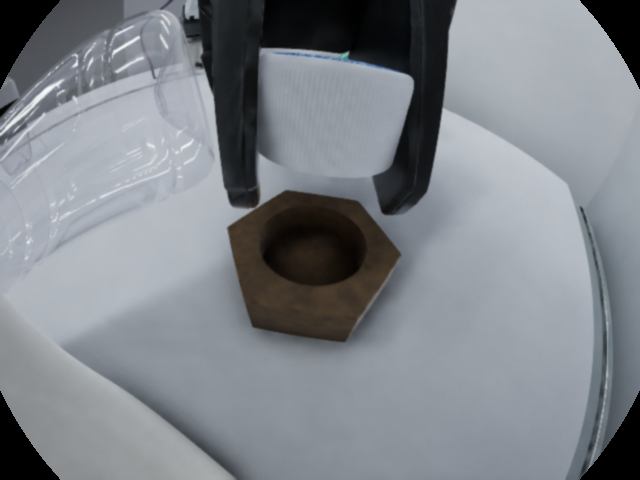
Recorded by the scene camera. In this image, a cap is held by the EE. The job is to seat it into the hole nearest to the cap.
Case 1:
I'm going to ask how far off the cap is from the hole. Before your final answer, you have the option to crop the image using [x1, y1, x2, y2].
[150, 0, 480, 330]
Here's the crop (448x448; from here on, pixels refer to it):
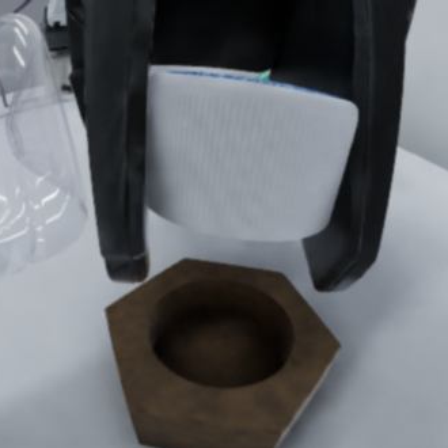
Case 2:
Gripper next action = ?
It's lined up and straight, so push it straight in.
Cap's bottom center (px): (237, 194)
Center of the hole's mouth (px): (221, 325)
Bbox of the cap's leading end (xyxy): [141, 165, 328, 242]
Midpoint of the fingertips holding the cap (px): (260, 235)
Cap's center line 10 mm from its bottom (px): (246, 134)
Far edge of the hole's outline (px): (227, 280)
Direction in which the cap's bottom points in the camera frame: [-0.13, 0.71, 0.70]
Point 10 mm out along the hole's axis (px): (226, 289)
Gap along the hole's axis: 29 mm
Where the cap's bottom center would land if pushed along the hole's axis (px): (221, 324)
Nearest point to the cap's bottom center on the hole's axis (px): (238, 195)
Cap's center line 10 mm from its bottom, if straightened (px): (244, 134)
